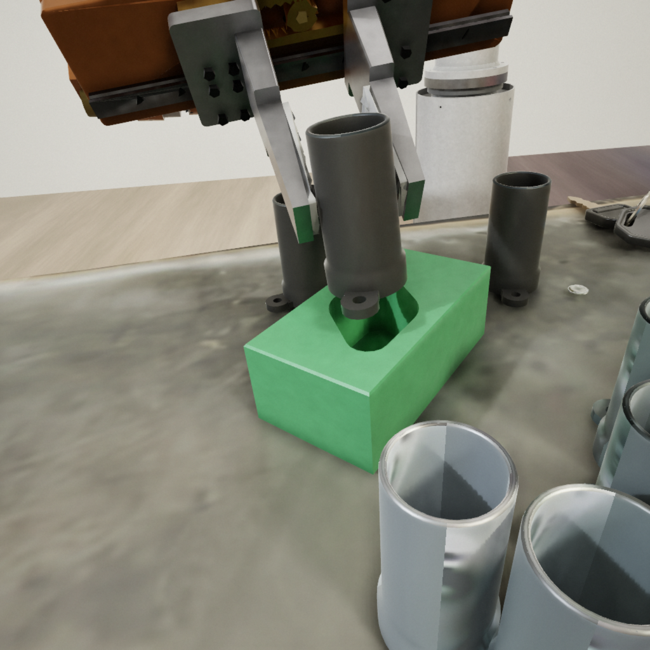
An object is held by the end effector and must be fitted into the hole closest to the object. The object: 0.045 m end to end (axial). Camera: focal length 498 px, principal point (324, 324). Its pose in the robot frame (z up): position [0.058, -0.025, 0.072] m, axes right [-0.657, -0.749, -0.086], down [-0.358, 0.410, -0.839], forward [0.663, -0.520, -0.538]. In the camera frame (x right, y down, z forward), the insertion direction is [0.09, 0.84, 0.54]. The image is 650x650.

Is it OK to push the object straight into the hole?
No. Swing the object's upper end 4.1° right, pivoting on its leading end. Then guide it straight in.

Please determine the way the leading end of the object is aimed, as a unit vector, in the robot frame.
[-0.03, -0.07, -1.00]

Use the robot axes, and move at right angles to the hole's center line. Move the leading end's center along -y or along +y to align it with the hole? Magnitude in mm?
-y, 1.5 mm

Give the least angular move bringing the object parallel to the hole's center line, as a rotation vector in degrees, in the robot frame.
[4, -2, 0]

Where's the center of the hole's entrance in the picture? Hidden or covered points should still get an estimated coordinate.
(373, 306)

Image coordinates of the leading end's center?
(367, 280)

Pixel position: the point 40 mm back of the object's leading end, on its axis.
(349, 143)

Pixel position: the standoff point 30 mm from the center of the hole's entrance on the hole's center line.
(369, 213)

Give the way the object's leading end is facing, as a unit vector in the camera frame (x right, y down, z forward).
[0.16, 0.82, 0.55]

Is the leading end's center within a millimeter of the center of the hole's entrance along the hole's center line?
No

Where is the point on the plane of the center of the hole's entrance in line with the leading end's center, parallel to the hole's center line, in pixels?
(368, 307)

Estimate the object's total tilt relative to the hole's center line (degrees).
4.4°
